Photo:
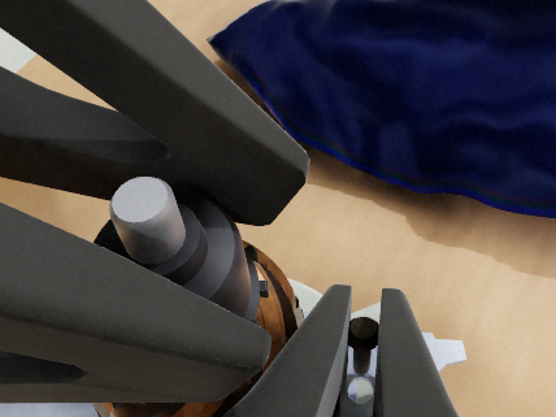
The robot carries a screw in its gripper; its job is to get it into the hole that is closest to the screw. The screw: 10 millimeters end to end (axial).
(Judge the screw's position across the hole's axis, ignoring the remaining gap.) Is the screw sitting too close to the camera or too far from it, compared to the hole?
Too far

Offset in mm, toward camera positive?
-2 mm

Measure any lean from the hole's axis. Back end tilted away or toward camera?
away

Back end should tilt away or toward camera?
toward
